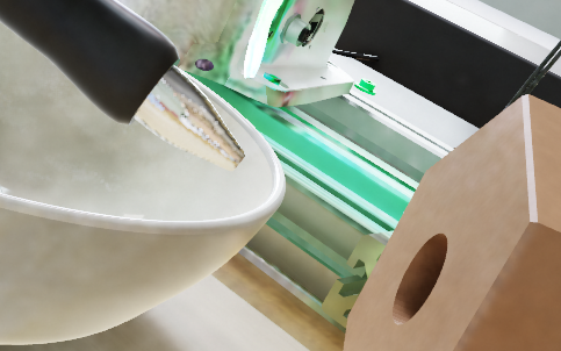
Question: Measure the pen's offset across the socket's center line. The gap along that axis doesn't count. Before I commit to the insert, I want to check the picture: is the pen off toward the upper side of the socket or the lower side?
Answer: It's off toward the upper side in the picture.
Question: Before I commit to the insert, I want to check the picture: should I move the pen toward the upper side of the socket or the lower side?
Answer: Move it toward the lower side in the picture.
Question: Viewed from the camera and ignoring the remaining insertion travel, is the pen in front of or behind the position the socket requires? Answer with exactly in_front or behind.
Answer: in_front
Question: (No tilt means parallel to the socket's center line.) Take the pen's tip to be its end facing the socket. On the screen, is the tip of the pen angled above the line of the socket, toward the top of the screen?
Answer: No
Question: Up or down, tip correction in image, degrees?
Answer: Up 16°
